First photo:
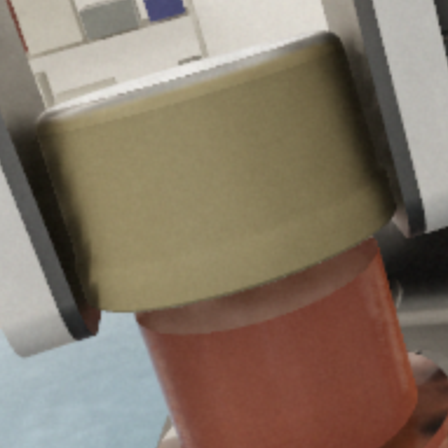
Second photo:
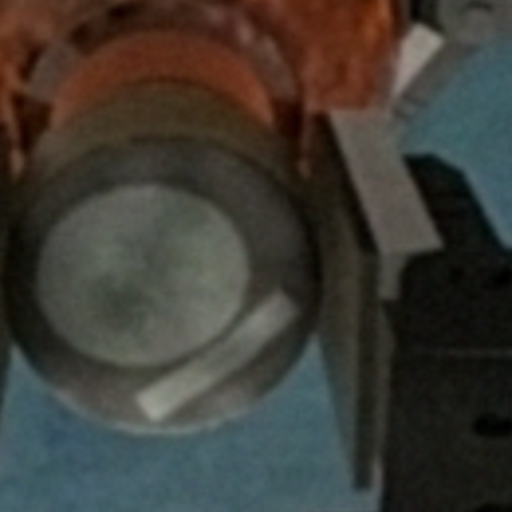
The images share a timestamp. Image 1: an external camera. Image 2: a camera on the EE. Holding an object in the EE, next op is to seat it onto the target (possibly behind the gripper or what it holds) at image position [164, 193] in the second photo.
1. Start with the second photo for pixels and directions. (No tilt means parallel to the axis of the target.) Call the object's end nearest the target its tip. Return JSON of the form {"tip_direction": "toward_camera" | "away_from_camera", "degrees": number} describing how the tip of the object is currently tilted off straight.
{"tip_direction": "away_from_camera", "degrees": 5}

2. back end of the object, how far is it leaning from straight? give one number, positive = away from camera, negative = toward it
-5°

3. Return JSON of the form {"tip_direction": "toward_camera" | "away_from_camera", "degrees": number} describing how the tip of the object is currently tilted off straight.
{"tip_direction": "away_from_camera", "degrees": 5}

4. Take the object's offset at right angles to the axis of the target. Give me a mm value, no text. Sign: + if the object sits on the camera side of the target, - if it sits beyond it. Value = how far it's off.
-2.5
